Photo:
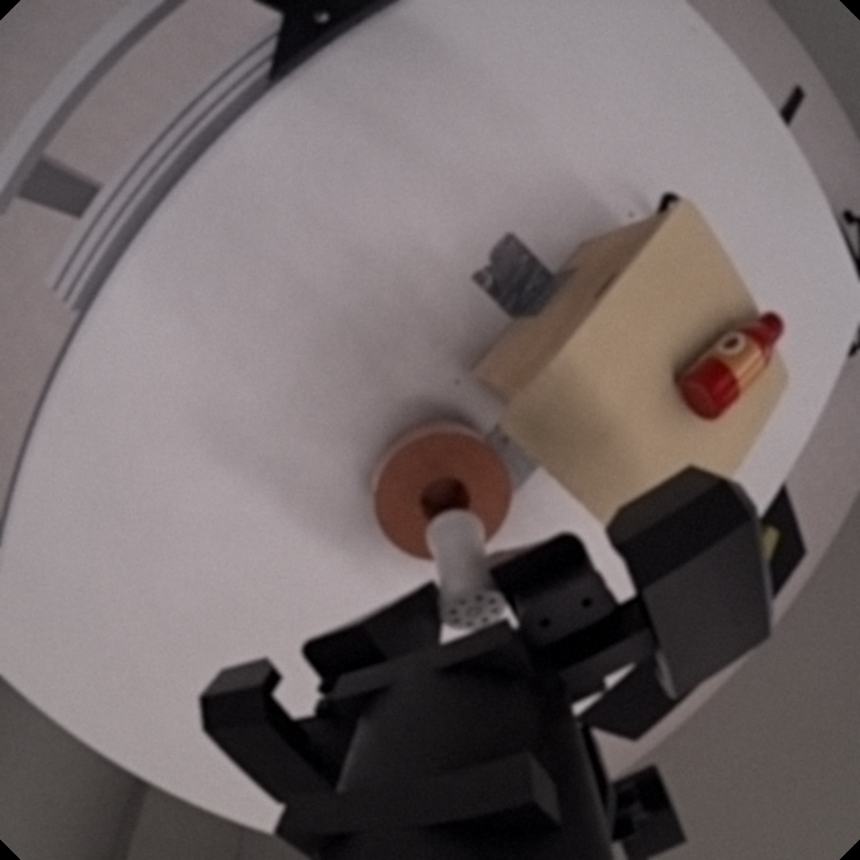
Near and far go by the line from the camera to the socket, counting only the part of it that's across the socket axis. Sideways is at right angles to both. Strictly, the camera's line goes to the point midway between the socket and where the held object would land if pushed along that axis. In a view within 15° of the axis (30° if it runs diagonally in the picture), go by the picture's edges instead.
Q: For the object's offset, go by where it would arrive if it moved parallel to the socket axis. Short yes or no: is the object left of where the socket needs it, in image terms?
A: Yes
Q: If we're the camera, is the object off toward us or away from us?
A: away from us
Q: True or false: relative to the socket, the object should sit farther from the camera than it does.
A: False
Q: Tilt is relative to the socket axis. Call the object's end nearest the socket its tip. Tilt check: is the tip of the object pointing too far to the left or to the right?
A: right
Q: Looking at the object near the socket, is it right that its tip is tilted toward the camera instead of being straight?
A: Yes
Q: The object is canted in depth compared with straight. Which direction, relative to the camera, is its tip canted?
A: Toward the camera
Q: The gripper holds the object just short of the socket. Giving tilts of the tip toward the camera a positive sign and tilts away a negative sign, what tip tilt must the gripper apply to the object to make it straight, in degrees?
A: -12°
